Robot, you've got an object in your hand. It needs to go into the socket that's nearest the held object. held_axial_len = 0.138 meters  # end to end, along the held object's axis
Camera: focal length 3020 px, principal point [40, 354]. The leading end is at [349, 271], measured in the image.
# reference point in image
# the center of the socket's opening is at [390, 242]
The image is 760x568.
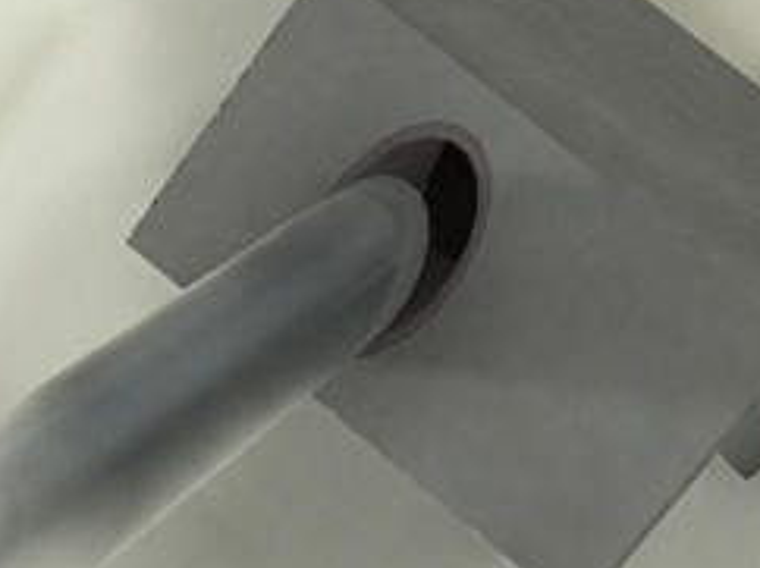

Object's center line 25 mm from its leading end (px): [254, 340]
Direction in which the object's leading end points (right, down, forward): [0.39, -0.24, 0.89]
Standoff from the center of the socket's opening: 3.3 mm
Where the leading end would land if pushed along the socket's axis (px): [361, 263]
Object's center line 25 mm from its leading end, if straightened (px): [249, 336]
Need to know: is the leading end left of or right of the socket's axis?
Left
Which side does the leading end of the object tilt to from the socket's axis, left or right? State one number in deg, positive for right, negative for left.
-1.0
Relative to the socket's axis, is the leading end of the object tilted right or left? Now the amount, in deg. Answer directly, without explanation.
1.0° left
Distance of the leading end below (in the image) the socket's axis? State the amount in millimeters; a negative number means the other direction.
+2.1
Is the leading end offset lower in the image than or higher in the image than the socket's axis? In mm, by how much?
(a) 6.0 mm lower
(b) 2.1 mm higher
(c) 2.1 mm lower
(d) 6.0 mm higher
c
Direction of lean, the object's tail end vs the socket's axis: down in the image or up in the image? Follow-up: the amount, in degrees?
0.6° down
